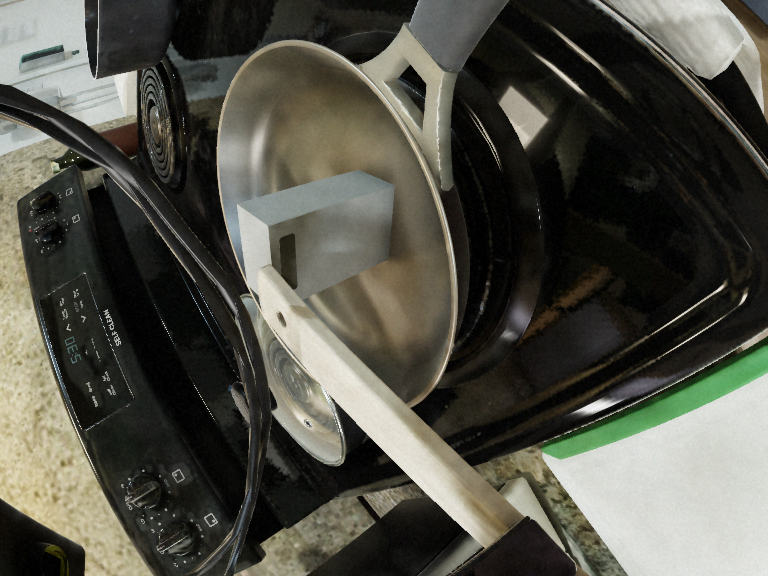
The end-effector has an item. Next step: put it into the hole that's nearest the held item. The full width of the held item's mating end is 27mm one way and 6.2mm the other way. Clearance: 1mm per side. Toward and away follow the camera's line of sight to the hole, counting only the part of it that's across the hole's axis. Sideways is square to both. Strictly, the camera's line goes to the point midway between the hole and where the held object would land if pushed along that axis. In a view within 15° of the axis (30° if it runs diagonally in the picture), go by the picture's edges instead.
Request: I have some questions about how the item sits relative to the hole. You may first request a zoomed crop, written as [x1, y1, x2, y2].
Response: [180, 150, 520, 490]
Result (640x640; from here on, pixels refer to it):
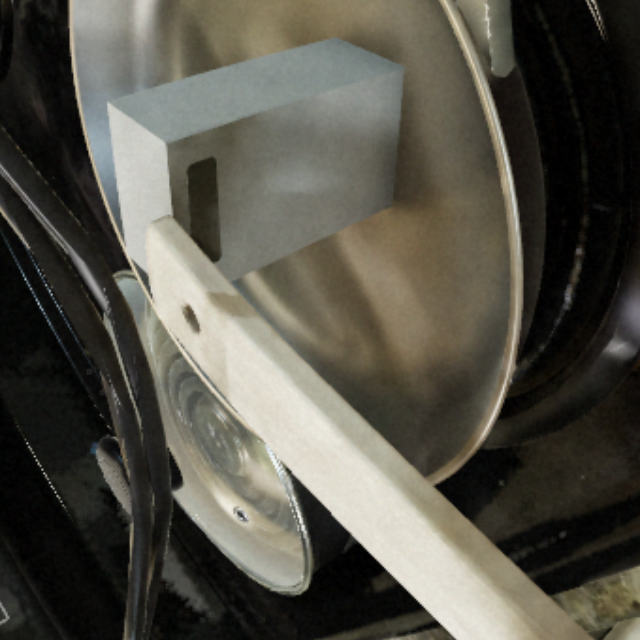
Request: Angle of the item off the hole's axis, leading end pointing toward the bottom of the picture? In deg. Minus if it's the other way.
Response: -6
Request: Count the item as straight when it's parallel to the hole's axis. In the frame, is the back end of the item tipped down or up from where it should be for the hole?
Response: down
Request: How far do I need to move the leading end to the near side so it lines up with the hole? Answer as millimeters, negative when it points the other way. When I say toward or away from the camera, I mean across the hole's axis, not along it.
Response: -4.5
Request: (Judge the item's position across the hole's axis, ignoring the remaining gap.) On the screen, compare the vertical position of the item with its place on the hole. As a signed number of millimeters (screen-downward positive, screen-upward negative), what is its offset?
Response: +14.4 mm
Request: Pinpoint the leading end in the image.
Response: (156, 257)
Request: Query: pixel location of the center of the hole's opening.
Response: (204, 215)
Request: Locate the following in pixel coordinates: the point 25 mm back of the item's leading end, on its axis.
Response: (212, 323)
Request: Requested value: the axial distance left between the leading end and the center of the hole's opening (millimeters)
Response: 1.2
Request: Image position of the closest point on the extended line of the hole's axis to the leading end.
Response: (207, 217)
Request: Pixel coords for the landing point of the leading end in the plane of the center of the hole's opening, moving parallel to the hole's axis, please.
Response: (153, 254)
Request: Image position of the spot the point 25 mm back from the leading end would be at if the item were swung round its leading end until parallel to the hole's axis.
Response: (218, 313)
